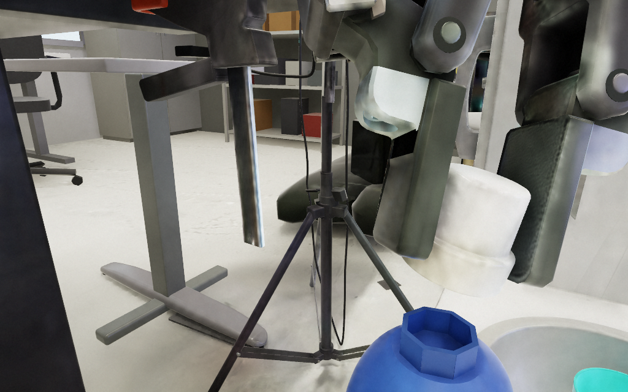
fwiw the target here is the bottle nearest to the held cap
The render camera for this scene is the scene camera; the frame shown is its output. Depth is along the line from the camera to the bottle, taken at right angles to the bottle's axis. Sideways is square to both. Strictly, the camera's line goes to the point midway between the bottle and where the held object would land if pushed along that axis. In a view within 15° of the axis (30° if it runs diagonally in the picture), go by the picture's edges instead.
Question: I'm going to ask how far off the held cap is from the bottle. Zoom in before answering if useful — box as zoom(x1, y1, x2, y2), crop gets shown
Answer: zoom(280, 82, 590, 392)
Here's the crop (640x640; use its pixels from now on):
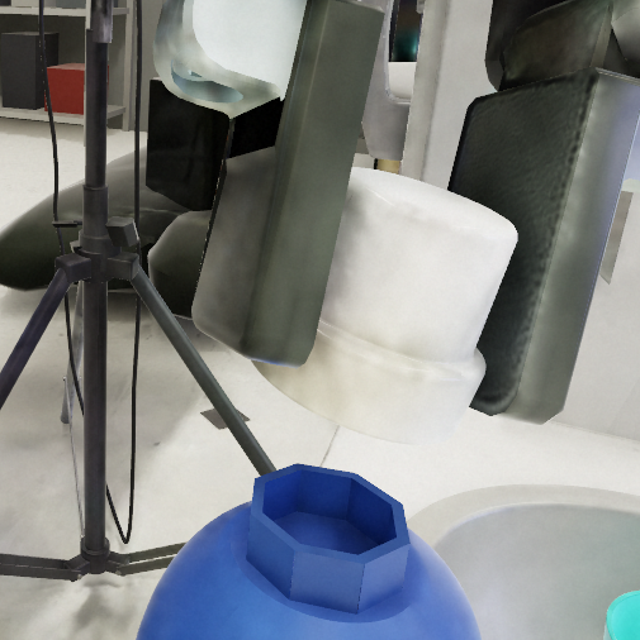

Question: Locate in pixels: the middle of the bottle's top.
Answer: [327, 508]

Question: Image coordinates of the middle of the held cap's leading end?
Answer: [345, 381]

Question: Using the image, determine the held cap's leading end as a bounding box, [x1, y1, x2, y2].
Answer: [243, 328, 454, 447]

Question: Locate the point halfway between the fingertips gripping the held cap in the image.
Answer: [358, 369]

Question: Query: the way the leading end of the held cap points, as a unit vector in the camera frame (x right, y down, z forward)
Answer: [-0.26, 0.91, 0.32]

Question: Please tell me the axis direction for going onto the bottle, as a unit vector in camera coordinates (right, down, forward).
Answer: [-0.01, 0.95, 0.31]

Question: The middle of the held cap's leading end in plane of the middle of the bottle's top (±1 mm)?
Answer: No

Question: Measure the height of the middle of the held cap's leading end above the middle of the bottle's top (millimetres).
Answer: 18

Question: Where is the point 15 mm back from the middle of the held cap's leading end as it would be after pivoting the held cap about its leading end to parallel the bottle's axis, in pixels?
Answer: [361, 261]

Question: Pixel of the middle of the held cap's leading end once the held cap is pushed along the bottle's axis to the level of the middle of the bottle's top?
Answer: [328, 508]

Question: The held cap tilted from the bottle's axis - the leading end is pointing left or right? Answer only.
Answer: Left

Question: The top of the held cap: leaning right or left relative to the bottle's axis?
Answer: Right

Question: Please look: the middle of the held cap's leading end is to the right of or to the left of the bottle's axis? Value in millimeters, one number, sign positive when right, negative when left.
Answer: 0

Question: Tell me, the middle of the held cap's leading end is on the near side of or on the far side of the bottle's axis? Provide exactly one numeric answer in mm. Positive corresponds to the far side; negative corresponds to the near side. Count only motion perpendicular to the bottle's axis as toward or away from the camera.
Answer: 0
